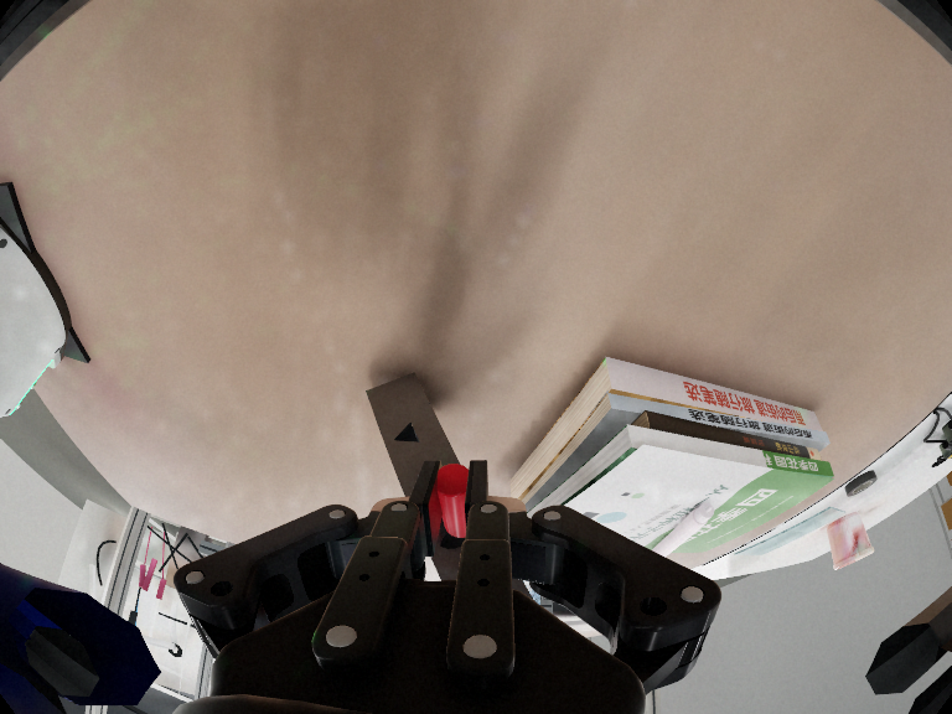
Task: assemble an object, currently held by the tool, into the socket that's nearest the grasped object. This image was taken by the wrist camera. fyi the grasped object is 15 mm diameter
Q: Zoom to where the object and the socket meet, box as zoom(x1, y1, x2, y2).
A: zoom(390, 460, 520, 590)
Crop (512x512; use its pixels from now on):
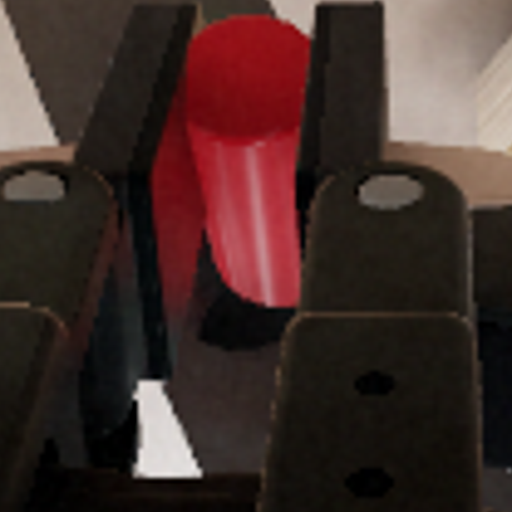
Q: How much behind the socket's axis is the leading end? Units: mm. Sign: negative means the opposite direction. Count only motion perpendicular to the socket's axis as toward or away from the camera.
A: 0.3
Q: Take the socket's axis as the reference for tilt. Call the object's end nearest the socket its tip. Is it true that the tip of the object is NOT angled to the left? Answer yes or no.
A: no
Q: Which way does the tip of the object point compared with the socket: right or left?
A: Left
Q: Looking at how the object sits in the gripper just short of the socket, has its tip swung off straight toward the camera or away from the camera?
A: Its tip has swung 6° toward the camera.
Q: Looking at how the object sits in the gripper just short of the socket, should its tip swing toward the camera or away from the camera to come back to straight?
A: Its tip should swing 6° away from the camera.
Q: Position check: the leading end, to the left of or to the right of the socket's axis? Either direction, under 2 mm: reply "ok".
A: Right
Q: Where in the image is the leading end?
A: (282, 253)
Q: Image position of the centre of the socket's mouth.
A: (241, 282)
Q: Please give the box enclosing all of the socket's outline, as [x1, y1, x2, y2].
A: [168, 216, 316, 350]
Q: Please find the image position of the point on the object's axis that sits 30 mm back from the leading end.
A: (258, 124)
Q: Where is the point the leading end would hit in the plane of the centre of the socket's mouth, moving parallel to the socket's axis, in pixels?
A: (286, 265)
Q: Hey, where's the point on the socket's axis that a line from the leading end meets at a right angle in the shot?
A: (237, 271)
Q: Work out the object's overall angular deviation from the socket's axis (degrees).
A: 6 degrees
